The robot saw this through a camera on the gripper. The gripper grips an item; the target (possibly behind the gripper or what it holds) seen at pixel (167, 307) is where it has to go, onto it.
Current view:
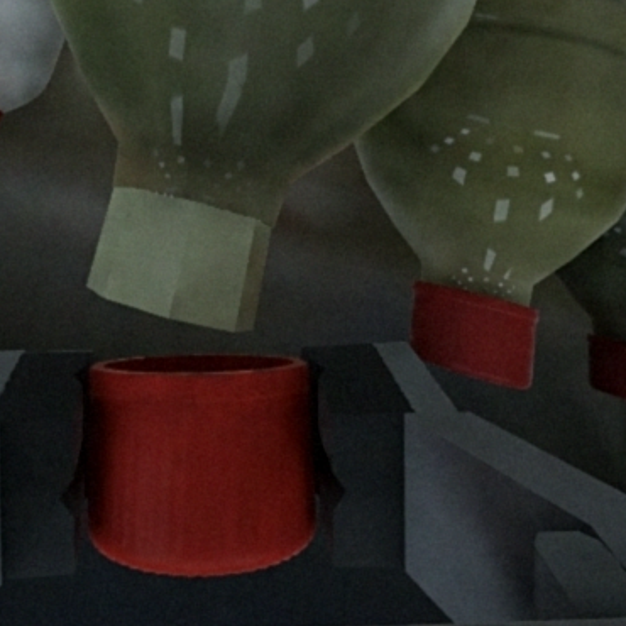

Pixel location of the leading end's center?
(198,362)

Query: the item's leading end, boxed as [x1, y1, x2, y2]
[87, 353, 309, 374]

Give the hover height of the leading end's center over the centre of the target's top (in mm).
5.6 mm

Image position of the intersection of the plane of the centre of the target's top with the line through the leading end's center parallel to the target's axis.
(207,320)

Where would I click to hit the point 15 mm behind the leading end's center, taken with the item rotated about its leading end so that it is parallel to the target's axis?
(172,487)

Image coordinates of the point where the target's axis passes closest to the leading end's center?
(158,348)

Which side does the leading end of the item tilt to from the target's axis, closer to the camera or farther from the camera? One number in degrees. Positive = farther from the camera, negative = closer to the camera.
4

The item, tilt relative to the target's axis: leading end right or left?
Left

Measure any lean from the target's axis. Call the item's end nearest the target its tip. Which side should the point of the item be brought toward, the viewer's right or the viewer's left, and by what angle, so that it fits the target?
The viewer's right, 15°

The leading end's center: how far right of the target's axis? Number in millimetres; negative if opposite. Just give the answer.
6.0

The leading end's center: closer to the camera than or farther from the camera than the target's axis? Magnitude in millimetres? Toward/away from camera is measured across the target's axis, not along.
Unclear from this view: somewhere between 5.0 mm closer and 6.0 mm farther. A closer look or another angle would help.
